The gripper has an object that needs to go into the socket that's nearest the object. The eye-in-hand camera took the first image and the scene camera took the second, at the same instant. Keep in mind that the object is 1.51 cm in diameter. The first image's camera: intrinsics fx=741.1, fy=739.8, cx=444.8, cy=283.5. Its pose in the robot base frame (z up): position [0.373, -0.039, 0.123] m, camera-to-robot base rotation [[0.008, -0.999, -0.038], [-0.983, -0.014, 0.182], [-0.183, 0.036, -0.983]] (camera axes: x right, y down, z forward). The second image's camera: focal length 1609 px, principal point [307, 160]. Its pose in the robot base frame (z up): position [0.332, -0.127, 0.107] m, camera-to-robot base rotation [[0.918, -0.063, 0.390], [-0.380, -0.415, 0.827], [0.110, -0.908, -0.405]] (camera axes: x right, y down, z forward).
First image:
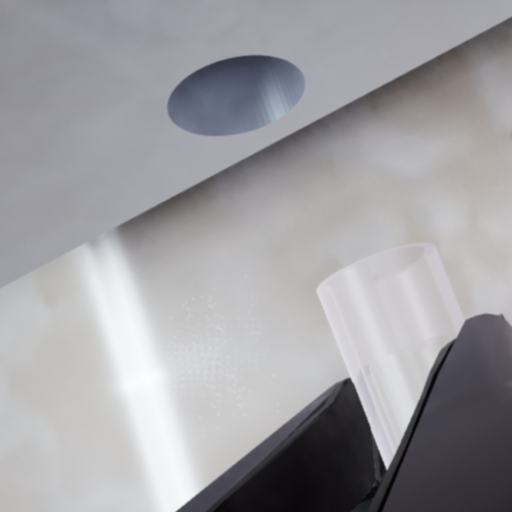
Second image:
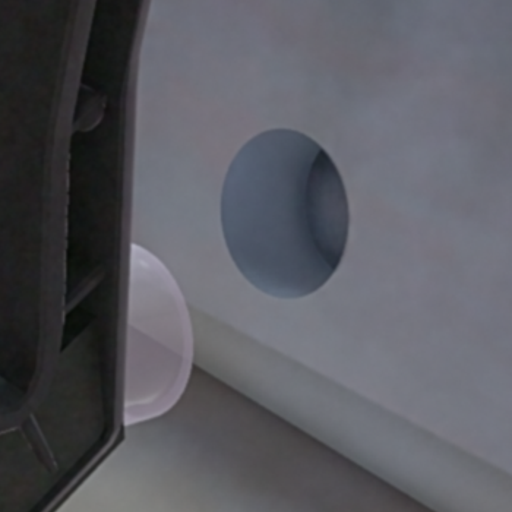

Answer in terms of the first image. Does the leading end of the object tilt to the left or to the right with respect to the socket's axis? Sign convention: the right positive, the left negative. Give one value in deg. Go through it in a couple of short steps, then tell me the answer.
Leading end at [376, 268]
10 mm back along its center line: [406, 346]
If it were straight, that would be at [404, 346]
The difference has a component of 2.2 px to the right
At about 8.55 px/mm, that's 2.2 / 8.55 = 0.3 mm
Its tail end leans asin(0.3 / 10) = 2° that way, so its leading end points to the left
Answer: -2
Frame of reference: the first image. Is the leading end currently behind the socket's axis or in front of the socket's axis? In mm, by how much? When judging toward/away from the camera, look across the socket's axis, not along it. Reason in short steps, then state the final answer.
The first image: leading end at [376, 268], socket at [238, 98]
The second image: leading end at [131, 329], socket at [282, 213]
Let g be the gap along the axis, d the offset away from the first image's camera, and s the offset to the right in the first image
s ≈ 8.8 mm
In the first image it looks 23.0 mm out along the axis: 0.85 g + 0.52 d - 0.03 s = 23.0
In the second image it looks 8.4 mm across the axis (down is positive): 0.71 d + 0.7 s = 8.4
Solving: g = 25.4 mm, d = 3.2 mm
Answer: behind, 3.2 mm
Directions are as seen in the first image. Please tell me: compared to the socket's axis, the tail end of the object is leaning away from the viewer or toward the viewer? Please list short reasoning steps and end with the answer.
If it were straight, the object would be seen about 74° from end-on
It's seen about 78° from end-on
Its tail end leans 78 - 74 = 4° away from the viewer, so its leading end points toward the viewer
Answer: away
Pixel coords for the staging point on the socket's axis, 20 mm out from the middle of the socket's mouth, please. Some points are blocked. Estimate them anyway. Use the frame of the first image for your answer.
[287, 244]
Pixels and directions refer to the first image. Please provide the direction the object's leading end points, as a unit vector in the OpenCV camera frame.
[-0.37, -0.91, 0.16]
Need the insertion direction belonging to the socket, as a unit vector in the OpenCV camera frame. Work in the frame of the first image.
[-0.35, -0.91, 0.23]
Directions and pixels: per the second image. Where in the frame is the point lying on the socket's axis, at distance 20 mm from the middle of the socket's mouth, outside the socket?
[134, 229]
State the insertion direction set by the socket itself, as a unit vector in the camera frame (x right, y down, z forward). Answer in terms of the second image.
[0.65, -0.04, 0.76]
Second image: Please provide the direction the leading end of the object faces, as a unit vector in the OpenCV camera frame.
[0.66, -0.11, 0.74]
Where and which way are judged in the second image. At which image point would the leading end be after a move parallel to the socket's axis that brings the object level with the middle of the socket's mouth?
[322, 297]
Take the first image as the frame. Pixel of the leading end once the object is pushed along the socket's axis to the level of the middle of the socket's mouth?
[311, 90]
